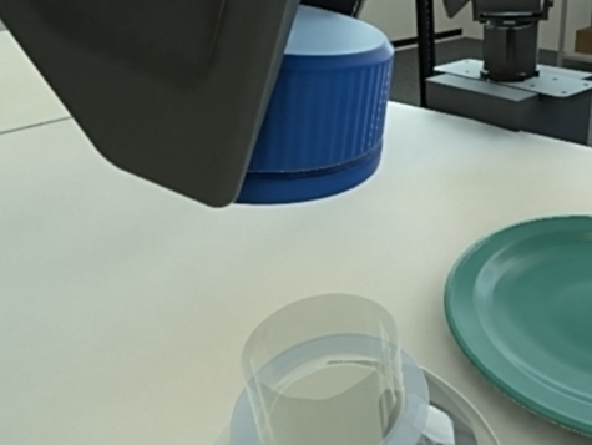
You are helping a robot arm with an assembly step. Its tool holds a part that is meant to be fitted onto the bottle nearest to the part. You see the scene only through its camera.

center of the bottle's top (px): x=321, y=342
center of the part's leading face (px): x=261, y=144
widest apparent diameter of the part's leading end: 258 px
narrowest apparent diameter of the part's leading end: 104 px
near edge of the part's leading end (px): x=267, y=207
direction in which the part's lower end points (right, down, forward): [-0.17, 0.88, 0.45]
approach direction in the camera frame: [0.05, 0.90, 0.44]
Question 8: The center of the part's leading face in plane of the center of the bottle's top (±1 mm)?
no
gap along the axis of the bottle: 33 mm
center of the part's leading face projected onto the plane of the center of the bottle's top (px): x=300, y=342
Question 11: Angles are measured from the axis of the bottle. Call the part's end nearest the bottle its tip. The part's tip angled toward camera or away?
away
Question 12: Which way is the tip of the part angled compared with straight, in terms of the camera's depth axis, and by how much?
Away from the camera, 5°
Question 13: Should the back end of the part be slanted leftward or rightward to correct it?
It should be slanted leftward.
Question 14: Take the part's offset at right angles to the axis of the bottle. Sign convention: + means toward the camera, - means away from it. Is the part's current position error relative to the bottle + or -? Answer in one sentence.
The error is -.
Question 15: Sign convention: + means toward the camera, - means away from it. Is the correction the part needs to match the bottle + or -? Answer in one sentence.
The correction is +.
